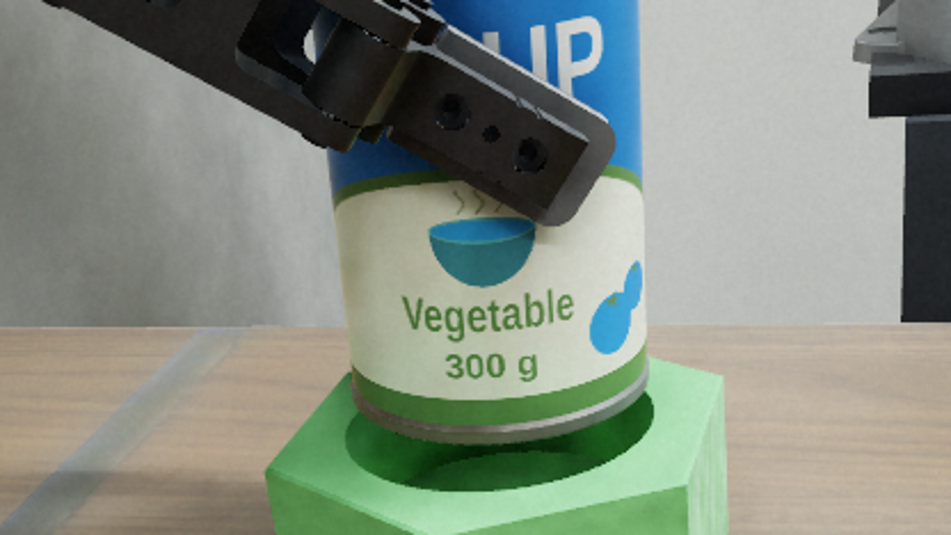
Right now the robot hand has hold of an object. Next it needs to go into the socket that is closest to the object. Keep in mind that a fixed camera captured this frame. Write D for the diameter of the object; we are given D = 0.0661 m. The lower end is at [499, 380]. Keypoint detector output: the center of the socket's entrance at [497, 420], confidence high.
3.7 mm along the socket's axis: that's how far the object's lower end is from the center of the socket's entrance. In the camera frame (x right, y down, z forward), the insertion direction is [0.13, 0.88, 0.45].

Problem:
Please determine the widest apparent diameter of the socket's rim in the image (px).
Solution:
311
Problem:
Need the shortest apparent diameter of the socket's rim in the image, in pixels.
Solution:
129
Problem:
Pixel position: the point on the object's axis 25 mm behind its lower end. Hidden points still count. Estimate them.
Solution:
[492, 273]
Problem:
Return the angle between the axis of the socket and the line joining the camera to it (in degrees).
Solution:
66
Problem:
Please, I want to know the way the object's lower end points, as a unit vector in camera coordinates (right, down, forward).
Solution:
[0.09, 0.89, 0.46]
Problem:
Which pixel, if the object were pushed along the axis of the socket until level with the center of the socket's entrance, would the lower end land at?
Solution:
[500, 395]
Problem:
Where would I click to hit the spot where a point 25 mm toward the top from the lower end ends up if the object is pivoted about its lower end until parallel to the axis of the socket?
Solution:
[488, 273]
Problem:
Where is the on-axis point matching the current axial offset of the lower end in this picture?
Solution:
[496, 404]
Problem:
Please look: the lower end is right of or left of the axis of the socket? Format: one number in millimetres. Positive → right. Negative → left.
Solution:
1
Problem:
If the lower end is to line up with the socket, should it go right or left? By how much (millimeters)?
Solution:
1 mm left
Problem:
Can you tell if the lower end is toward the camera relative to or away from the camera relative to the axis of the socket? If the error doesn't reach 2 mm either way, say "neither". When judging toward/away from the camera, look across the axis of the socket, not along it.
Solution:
Away
